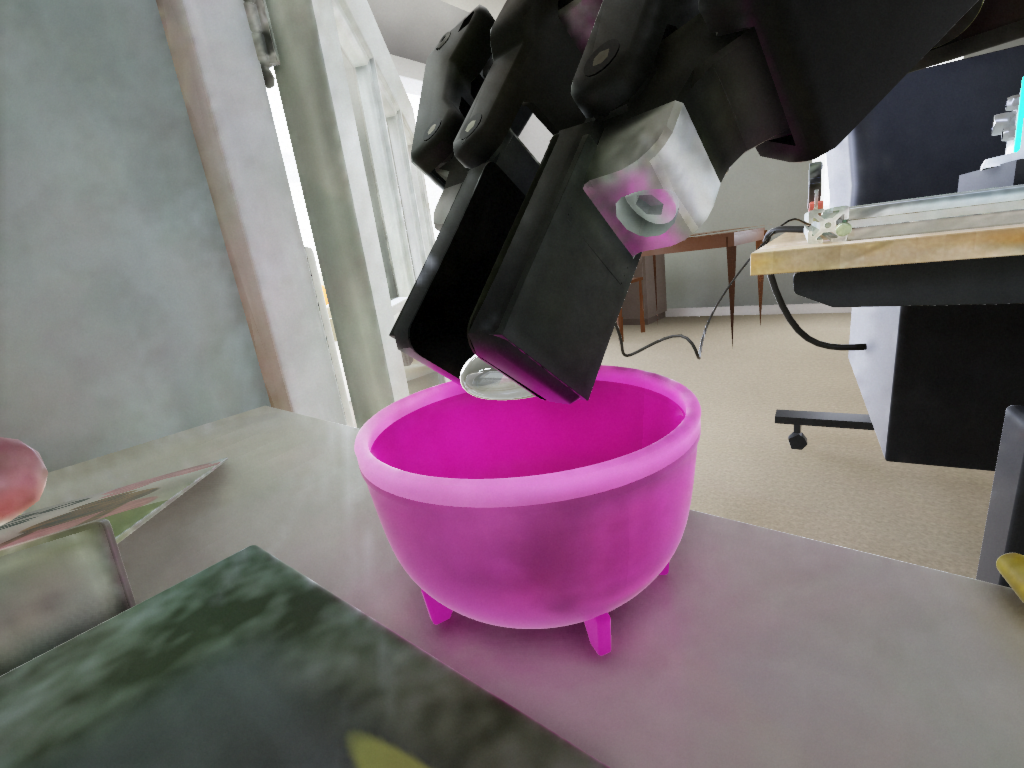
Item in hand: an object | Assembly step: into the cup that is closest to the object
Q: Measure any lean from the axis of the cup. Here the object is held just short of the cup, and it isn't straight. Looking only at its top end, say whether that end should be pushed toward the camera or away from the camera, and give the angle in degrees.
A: Toward the camera, 2.3°

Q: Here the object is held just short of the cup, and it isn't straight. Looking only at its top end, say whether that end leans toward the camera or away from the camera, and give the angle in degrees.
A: Away from the camera, 2.3°

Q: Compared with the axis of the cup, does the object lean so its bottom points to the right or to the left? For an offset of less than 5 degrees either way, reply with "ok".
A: ok

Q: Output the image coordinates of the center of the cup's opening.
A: (523, 406)

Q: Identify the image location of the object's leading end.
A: (517, 389)

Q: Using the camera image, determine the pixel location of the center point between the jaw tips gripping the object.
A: (482, 371)

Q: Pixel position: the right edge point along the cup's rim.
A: (676, 386)

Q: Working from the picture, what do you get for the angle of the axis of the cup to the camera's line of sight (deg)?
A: 72.1

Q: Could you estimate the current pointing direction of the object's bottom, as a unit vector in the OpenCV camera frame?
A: [0.11, 0.97, 0.22]

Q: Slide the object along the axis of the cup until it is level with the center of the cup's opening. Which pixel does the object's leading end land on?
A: (519, 407)
